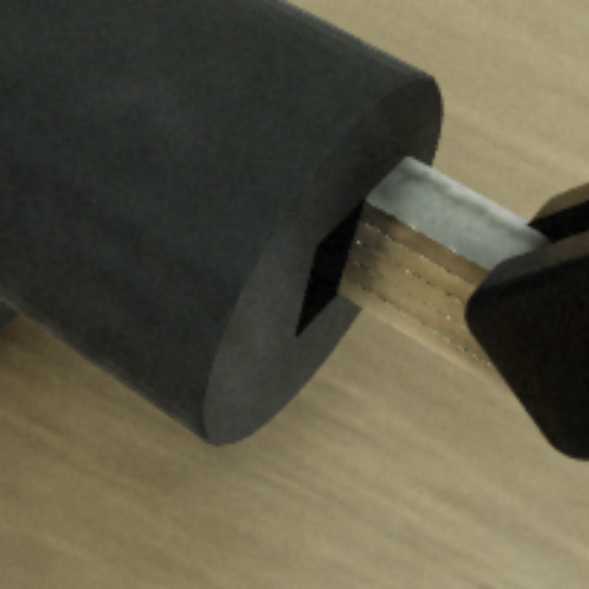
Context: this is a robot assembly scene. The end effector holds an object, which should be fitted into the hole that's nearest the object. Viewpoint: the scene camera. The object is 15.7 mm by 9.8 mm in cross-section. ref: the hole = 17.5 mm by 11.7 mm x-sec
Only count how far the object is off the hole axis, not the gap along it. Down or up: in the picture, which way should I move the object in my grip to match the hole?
down

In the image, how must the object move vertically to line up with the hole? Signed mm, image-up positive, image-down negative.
-6.9 mm

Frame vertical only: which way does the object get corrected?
Toward the bottom

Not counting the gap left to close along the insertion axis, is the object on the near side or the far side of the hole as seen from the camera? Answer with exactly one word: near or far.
near

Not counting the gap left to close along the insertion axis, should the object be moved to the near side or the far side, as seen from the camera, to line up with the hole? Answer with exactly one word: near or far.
far
